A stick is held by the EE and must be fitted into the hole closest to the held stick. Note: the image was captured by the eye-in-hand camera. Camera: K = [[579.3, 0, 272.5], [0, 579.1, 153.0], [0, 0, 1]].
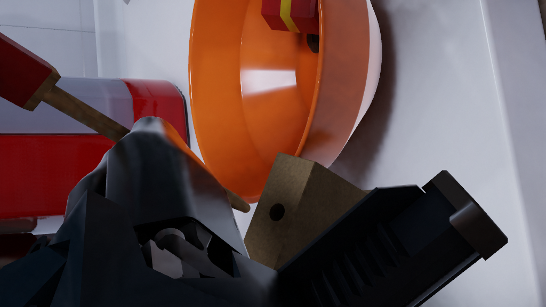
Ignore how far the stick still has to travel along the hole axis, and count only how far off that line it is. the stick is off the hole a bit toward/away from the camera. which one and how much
toward, 1 mm

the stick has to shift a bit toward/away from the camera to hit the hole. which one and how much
away, 1 mm

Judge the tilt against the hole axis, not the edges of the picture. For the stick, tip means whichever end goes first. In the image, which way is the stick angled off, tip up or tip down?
Tip down

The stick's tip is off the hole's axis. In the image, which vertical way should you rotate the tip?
Up

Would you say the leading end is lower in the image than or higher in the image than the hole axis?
lower

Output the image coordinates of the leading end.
(248, 209)

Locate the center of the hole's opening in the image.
(277, 212)

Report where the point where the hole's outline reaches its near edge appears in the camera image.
(283, 215)

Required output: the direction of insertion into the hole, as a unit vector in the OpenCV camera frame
[0.57, 0.33, 0.75]

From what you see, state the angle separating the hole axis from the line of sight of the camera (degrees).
38 deg

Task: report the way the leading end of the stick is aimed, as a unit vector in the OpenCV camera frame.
[0.54, 0.41, 0.73]

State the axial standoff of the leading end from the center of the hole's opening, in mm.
17 mm

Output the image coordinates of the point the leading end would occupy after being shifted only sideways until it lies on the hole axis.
(250, 200)

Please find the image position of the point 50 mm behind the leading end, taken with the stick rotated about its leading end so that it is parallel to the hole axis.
(146, 165)

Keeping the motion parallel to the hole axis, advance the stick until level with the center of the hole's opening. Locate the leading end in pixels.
(275, 221)
